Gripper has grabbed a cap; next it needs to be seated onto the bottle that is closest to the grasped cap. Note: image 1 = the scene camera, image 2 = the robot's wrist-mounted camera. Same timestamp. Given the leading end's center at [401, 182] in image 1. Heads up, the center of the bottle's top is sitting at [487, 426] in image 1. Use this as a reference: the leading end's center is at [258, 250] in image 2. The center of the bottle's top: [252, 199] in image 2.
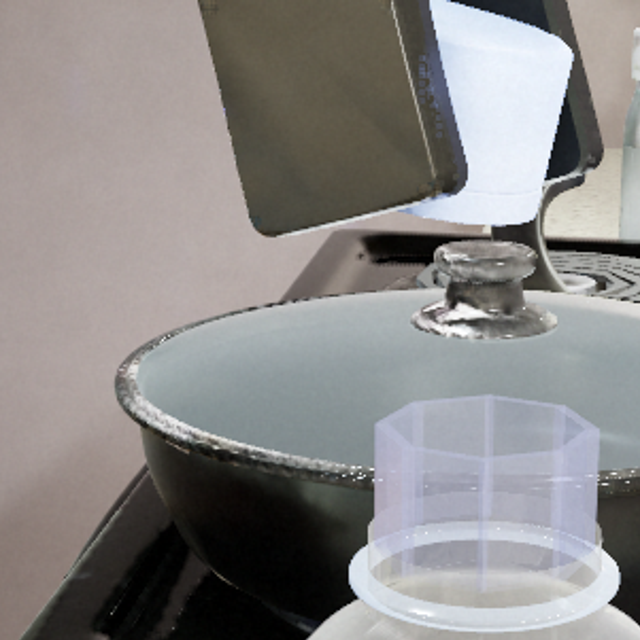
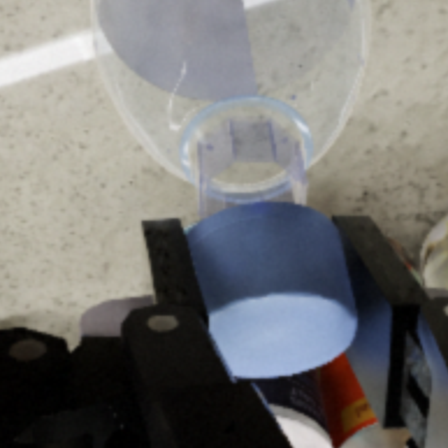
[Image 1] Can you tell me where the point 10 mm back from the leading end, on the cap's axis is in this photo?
[421, 92]
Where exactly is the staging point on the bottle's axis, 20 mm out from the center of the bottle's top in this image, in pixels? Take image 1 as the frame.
[490, 250]
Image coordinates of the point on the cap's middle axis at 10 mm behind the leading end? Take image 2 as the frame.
[265, 297]
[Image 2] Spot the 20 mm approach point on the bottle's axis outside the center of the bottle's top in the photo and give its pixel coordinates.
[260, 264]
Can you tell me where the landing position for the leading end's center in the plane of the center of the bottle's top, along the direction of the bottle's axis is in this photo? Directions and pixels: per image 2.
[246, 162]
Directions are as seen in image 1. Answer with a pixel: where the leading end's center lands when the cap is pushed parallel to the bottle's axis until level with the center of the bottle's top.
[399, 418]
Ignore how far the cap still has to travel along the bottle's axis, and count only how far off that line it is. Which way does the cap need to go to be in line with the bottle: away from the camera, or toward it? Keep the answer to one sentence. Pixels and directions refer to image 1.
It needs to go toward the camera.
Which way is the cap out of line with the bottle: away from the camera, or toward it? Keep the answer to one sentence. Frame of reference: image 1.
It is out of line away from the camera.
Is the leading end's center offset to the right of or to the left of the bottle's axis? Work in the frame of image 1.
left
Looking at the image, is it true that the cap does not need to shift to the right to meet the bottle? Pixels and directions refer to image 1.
No
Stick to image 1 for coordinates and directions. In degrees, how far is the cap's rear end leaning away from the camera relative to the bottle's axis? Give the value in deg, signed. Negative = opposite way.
-2
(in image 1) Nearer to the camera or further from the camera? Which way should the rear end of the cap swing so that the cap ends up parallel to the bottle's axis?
further
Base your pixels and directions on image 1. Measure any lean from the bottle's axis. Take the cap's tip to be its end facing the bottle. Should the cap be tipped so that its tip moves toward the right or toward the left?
Its tip should move toward the right.
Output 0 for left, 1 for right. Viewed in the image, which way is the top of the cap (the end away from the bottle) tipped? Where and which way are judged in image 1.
1
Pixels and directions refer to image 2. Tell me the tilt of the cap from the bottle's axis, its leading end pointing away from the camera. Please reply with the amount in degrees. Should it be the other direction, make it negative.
-13
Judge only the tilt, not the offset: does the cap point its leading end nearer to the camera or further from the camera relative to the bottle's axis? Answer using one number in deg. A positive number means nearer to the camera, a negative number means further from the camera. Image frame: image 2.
13
